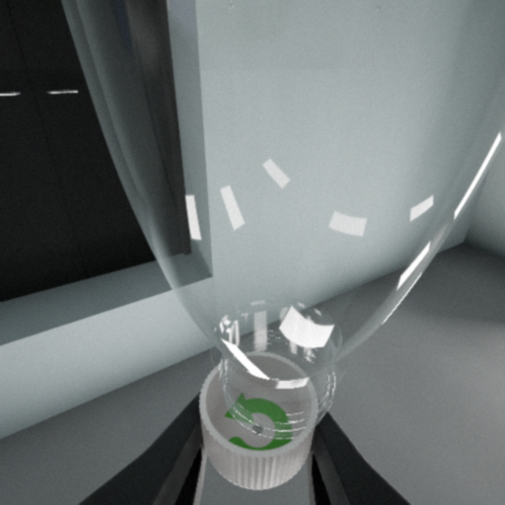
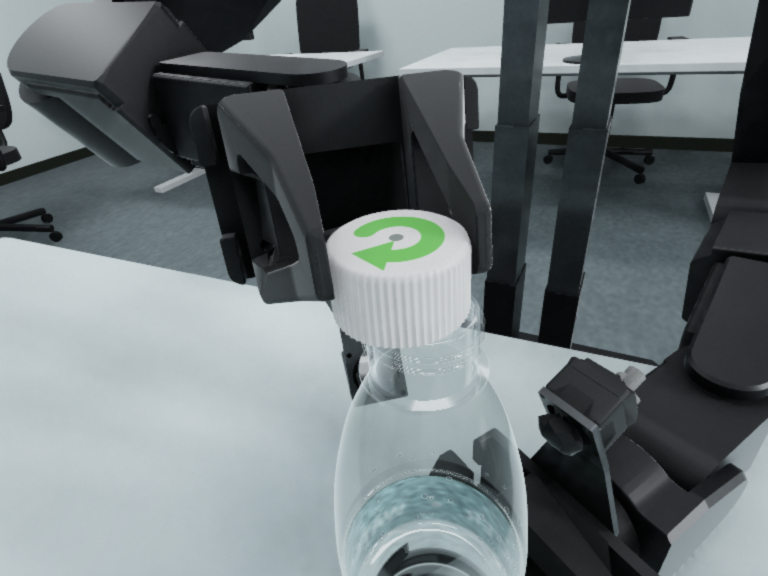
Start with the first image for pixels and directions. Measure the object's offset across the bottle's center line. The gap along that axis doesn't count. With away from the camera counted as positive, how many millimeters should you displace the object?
1 mm
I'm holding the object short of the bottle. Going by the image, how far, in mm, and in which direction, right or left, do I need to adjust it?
5 mm, right
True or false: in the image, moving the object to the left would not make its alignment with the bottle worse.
False
